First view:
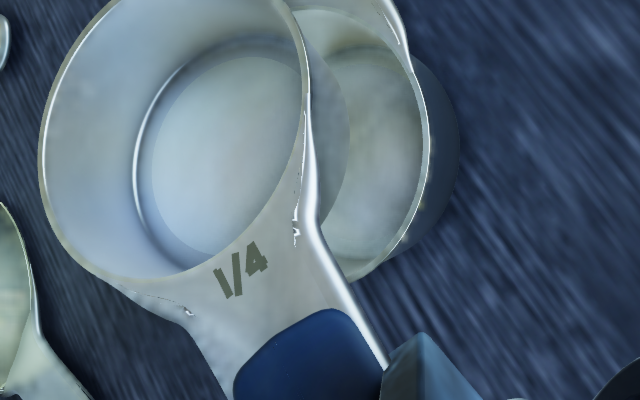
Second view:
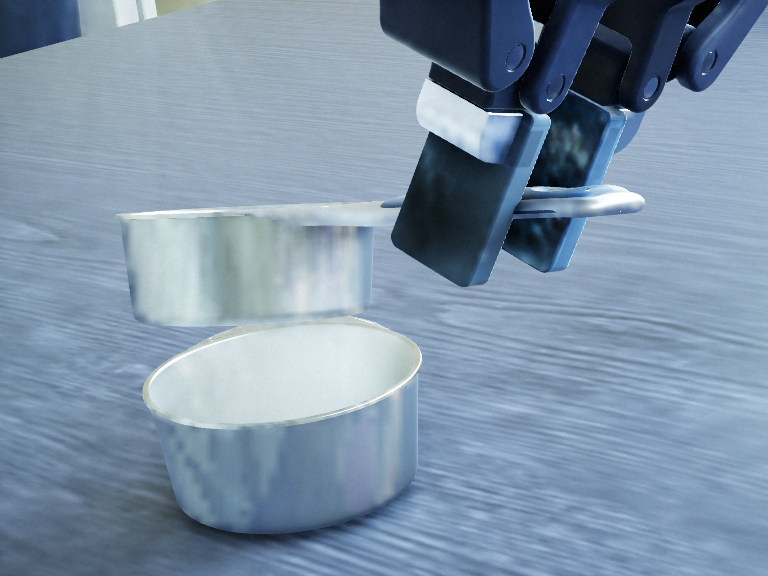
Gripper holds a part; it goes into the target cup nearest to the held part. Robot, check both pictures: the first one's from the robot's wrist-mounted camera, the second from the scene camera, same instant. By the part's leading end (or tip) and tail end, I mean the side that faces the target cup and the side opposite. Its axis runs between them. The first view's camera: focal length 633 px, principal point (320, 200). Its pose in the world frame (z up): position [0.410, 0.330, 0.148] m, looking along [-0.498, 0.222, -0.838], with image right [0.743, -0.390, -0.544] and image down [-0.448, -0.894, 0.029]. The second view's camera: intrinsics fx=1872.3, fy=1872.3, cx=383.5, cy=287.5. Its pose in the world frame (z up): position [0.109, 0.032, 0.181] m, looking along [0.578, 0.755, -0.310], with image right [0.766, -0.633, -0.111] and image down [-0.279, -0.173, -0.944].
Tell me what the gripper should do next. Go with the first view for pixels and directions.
Tilt the part's tail end 14° down in the image and 6° away from the camera, pivoting on its leading end. Shift the part 5.1 mm toward the camera. Then slide it straight in.
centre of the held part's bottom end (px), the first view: (234, 154)
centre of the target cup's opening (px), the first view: (295, 149)
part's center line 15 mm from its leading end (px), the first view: (192, 134)
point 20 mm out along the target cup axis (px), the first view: (238, 145)
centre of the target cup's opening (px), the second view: (282, 370)
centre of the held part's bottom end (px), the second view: (252, 316)
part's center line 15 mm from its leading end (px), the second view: (249, 251)
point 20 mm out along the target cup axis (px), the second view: (271, 289)
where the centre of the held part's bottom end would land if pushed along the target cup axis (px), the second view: (261, 376)
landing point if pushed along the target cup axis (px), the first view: (277, 156)
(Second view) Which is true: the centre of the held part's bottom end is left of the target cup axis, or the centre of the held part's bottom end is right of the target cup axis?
left
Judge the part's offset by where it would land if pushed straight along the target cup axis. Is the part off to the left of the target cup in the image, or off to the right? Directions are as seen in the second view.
It's off to the left.
